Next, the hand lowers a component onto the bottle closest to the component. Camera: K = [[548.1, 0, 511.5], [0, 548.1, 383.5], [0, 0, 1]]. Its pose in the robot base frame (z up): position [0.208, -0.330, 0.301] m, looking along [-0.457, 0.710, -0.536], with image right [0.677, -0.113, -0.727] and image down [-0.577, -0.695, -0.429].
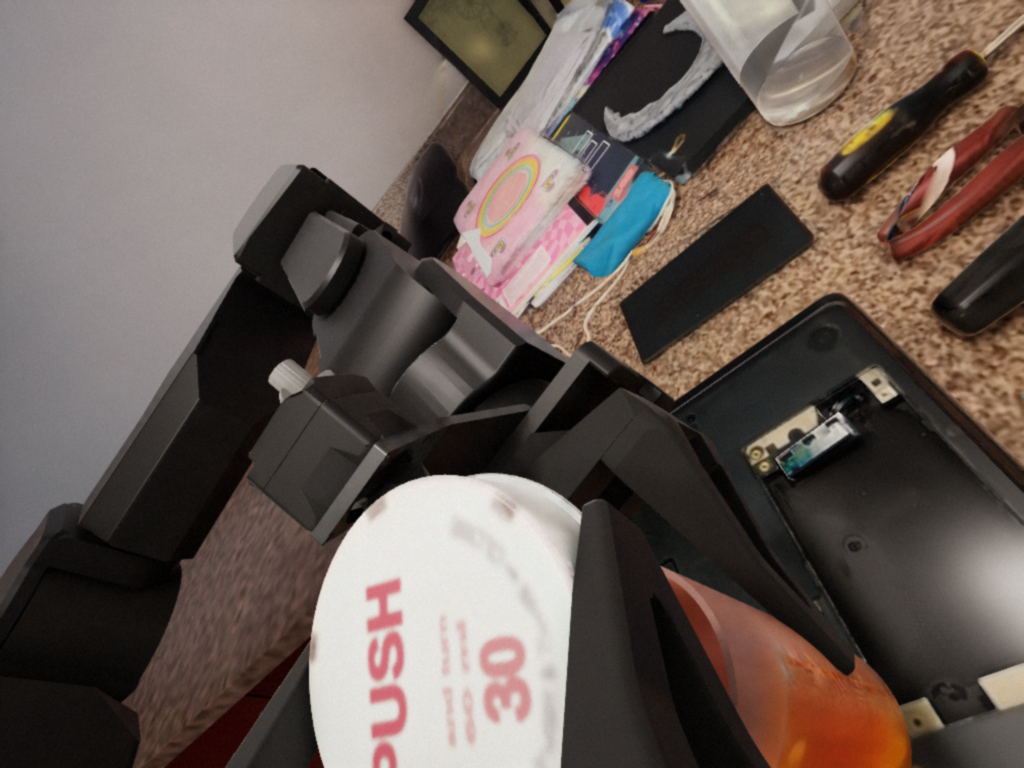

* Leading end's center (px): (483, 648)
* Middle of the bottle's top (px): (623, 682)
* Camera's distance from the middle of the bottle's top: 13.2 cm
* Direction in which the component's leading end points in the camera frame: [0.56, 0.23, 0.79]
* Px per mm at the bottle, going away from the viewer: 4.0
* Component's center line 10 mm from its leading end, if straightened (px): (436, 637)
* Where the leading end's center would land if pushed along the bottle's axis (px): (622, 679)
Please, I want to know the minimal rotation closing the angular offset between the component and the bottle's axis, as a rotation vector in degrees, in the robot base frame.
[-20, -7, 0]
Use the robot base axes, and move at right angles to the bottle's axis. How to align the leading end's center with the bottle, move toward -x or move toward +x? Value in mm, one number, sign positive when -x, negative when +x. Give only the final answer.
-0.1
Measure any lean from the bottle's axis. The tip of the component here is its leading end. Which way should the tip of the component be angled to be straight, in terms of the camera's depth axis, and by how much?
Toward the camera, 15°
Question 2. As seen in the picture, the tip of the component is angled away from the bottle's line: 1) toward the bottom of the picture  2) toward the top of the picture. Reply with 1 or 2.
2
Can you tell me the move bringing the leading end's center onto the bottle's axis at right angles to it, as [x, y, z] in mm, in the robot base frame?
[0.1, -0.6, 0.0]
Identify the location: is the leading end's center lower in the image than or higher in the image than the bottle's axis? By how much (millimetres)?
0.5 mm higher
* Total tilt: 21°
